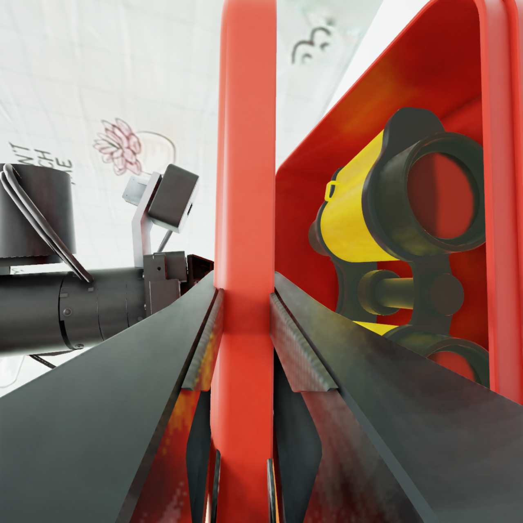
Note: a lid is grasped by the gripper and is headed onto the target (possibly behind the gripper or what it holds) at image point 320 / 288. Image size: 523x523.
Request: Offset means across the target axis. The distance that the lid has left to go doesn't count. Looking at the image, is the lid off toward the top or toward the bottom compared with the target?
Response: It's off toward the bottom of the image.

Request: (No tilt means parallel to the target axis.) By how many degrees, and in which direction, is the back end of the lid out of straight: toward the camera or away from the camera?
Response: 14°, away from the camera

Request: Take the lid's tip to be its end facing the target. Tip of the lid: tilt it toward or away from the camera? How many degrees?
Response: Away, 14°

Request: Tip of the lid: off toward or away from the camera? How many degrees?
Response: Toward, 14°

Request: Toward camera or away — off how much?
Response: 8 mm away from the camera.

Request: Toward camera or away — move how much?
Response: 8 mm toward the camera.

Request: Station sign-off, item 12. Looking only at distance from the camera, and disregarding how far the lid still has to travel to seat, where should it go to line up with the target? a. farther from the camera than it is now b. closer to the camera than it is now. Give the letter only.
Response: b
